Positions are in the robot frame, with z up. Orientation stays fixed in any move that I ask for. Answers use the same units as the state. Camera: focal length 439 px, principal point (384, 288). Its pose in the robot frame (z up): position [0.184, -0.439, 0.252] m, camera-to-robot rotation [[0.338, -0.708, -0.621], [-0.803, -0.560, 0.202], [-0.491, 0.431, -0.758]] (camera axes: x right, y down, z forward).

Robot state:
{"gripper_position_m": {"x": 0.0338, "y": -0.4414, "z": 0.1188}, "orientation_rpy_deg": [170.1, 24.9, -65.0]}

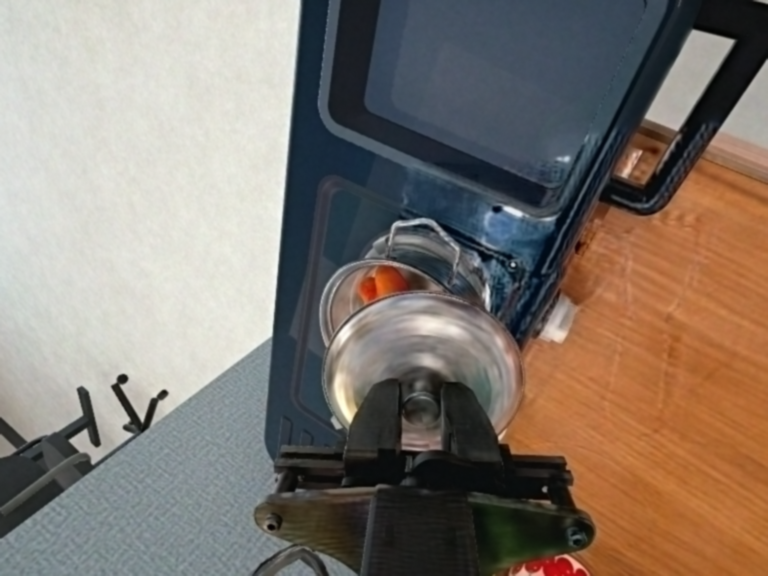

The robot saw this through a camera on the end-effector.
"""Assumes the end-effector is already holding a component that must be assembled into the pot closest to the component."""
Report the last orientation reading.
[170.1, 24.9, -65.0]
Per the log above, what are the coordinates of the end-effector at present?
{"x": 0.0338, "y": -0.4414, "z": 0.1188}
